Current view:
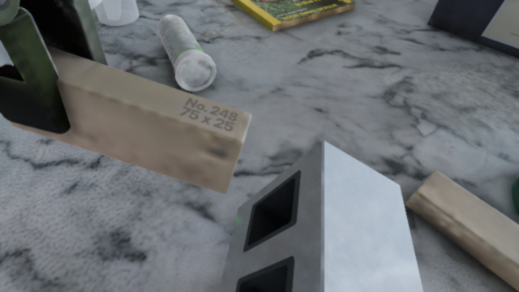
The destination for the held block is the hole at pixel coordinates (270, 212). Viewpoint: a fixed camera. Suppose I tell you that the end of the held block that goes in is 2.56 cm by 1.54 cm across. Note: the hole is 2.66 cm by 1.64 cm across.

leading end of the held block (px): [239, 155]
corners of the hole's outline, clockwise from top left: [255, 206], [295, 176], [291, 221], [247, 246]
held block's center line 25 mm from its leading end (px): [165, 132]
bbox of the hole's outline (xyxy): [247, 176, 295, 246]
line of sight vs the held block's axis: 89°
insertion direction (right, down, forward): [0.84, 0.45, 0.29]
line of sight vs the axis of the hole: 65°
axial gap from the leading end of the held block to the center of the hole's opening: 19 mm
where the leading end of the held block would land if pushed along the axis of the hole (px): [285, 179]
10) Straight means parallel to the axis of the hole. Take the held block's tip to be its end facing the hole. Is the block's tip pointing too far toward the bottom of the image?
No
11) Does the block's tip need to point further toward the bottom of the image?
Yes
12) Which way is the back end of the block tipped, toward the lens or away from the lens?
Away from the lens
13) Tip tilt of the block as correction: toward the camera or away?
As correction, the tip should be tilted 14° away from the camera.
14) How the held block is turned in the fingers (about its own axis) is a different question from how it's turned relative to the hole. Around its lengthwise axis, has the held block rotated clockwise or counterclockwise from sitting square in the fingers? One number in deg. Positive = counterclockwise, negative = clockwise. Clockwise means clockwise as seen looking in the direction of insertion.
8
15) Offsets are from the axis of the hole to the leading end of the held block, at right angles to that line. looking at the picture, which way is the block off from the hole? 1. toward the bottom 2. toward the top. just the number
2
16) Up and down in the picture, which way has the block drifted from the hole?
Up
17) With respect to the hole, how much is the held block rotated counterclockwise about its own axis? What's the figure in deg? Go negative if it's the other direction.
7
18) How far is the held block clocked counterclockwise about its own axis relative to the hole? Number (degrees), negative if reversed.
7
